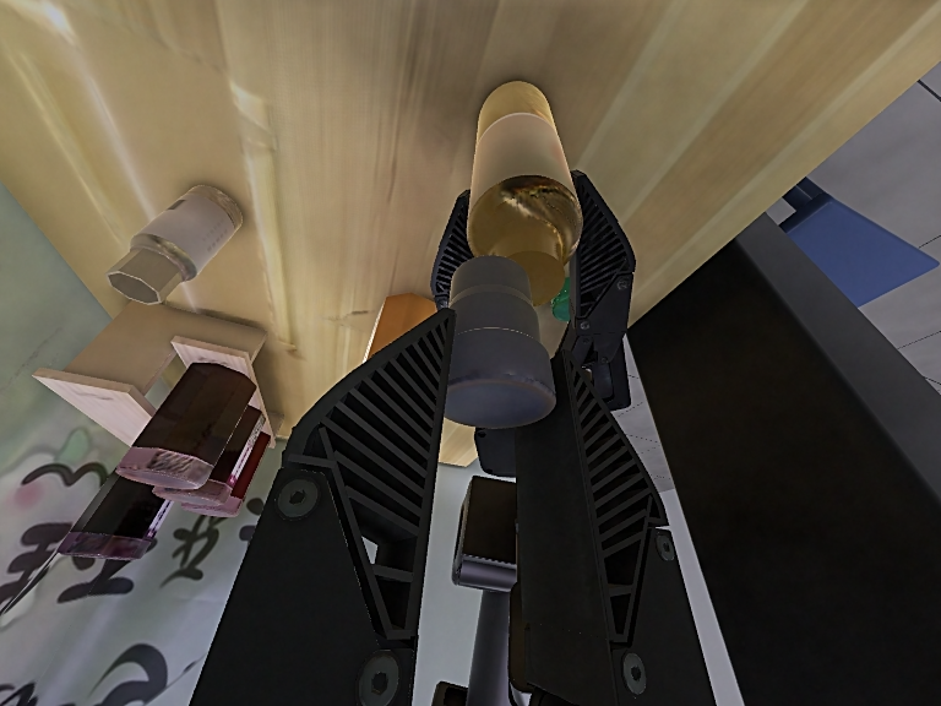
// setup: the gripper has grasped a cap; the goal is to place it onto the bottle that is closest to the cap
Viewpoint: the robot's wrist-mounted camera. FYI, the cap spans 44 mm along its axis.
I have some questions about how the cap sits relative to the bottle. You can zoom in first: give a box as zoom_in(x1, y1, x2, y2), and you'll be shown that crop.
zoom_in(340, 210, 610, 480)
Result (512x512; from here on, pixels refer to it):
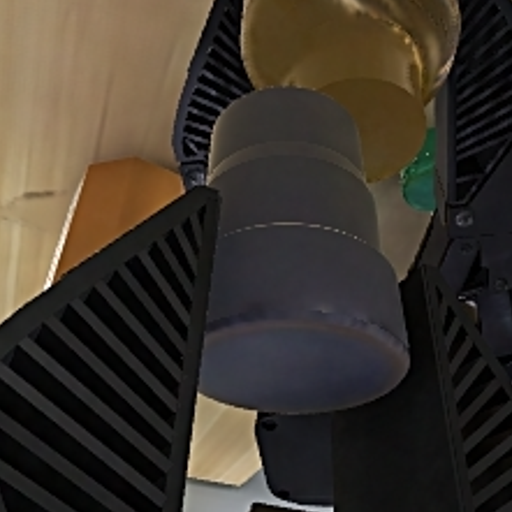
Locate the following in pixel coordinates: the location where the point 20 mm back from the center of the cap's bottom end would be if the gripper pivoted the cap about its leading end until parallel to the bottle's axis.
(282, 228)
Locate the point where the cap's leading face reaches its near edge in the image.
(279, 84)
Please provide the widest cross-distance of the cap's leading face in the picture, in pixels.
148
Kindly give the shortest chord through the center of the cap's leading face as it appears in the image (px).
109
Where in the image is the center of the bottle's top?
(355, 136)
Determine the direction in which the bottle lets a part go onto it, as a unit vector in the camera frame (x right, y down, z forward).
[0.06, -0.79, 0.60]
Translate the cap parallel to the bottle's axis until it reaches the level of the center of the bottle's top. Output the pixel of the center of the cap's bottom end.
(285, 134)
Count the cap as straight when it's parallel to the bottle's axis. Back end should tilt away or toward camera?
toward
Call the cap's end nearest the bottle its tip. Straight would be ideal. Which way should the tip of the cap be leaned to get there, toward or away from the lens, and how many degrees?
Away from the lens, 4°
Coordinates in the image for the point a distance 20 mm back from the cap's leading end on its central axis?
(284, 233)
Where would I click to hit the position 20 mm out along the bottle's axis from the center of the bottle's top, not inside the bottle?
(362, 218)
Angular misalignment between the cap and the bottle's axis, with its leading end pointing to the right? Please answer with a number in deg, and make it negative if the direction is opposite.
-1
